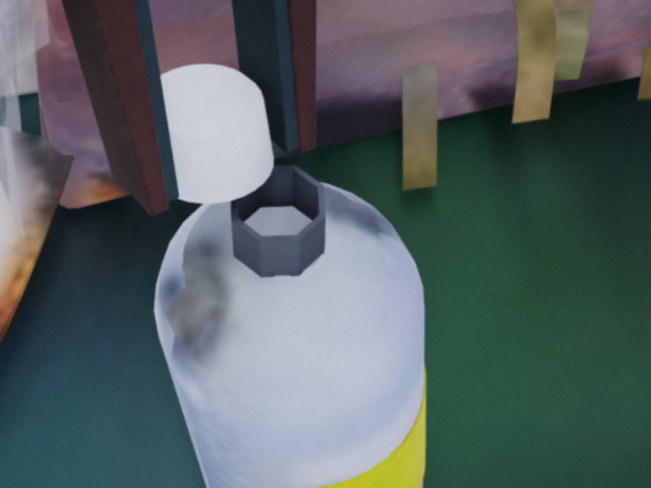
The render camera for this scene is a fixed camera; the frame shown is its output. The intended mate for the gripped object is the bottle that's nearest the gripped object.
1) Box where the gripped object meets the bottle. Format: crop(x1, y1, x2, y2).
crop(40, 0, 390, 350)
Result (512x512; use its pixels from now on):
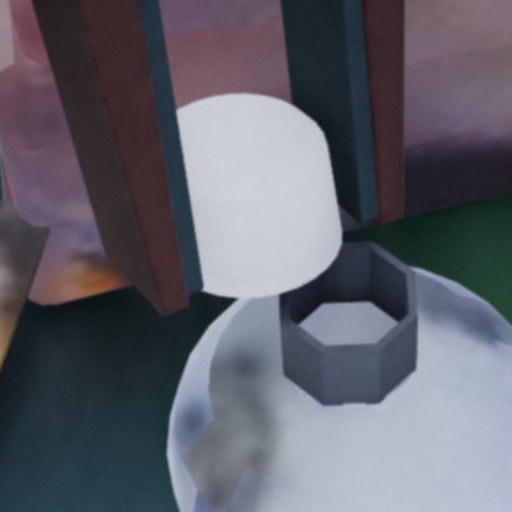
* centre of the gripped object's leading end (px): (253, 239)
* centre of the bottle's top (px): (348, 295)
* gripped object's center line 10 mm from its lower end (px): (247, 188)
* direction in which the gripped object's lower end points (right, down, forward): [0.03, 0.73, 0.68]
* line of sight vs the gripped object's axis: 51 degrees
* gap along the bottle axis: 8.3 mm
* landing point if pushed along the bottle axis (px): (255, 272)
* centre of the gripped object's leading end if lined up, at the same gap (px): (347, 262)
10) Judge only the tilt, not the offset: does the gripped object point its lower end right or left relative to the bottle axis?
right
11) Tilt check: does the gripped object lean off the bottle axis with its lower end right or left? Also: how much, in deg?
2 degrees right
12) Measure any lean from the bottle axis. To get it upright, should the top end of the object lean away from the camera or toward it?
toward
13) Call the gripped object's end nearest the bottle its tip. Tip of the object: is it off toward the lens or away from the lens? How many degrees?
Toward the lens, 12°
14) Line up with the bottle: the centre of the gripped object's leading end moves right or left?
right
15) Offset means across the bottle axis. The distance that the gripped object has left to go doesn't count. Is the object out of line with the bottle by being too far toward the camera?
No
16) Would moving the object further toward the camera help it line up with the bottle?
Yes
